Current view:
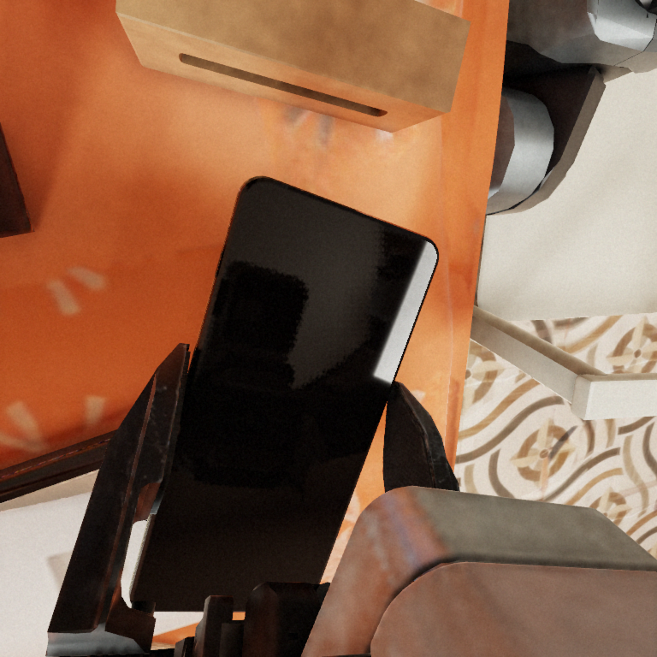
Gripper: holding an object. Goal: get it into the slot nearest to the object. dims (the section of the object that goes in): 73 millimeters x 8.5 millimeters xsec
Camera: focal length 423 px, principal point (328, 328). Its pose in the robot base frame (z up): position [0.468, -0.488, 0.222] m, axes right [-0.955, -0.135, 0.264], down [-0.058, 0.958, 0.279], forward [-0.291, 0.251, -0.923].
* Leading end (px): (351, 208)
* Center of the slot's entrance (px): (289, 88)
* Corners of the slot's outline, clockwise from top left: (177, 51), (390, 112), (379, 117), (179, 62)
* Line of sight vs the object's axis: 84.4 deg
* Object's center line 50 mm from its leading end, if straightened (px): (325, 350)
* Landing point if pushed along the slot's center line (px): (375, 83)
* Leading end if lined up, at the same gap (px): (273, 196)

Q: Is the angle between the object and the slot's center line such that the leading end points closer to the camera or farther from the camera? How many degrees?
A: Farther, 2.5 deg

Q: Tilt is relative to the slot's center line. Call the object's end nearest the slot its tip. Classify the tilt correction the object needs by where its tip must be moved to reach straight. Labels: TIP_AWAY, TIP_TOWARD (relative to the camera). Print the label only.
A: TIP_TOWARD

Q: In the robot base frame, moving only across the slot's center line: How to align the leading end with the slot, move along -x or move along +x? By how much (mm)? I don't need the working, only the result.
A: +x, 21.6 mm

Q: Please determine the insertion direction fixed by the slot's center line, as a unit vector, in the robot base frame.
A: [-0.05, -1.00, 0.00]

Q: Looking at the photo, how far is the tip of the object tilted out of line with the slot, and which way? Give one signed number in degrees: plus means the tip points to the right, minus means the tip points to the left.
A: 7.9°

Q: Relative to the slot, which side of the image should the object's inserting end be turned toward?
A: Left

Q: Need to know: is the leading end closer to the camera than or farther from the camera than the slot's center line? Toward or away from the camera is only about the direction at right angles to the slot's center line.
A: Closer

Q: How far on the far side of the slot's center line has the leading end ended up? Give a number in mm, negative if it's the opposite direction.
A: -25.2

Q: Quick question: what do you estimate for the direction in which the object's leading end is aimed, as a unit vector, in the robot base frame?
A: [-0.19, -0.98, -0.01]
